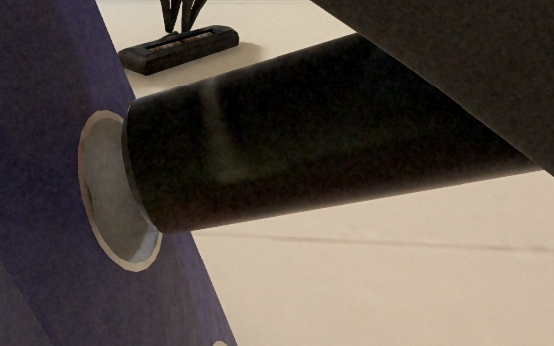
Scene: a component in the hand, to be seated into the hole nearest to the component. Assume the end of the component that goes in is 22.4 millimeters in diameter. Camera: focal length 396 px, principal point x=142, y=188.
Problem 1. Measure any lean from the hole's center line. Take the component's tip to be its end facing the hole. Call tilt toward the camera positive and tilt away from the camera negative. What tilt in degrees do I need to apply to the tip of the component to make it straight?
-5.6°
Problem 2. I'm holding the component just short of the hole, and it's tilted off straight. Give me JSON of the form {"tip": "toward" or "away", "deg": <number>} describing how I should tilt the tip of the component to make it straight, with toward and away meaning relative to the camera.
{"tip": "away", "deg": 5.6}
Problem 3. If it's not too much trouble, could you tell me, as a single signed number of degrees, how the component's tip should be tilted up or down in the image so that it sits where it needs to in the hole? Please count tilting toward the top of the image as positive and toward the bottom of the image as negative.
-1.7°
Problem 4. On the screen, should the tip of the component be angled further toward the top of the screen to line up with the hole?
No
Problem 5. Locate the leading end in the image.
x=146, y=169
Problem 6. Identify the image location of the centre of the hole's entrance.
x=127, y=189
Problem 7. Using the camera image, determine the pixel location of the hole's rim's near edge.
x=87, y=201
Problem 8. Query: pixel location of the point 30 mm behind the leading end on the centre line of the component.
x=344, y=122
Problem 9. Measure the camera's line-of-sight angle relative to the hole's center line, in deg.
62.5°
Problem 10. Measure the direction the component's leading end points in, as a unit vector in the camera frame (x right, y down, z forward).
[-0.92, 0.20, 0.34]
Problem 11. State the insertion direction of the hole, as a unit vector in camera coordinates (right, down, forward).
[-0.88, 0.22, 0.43]
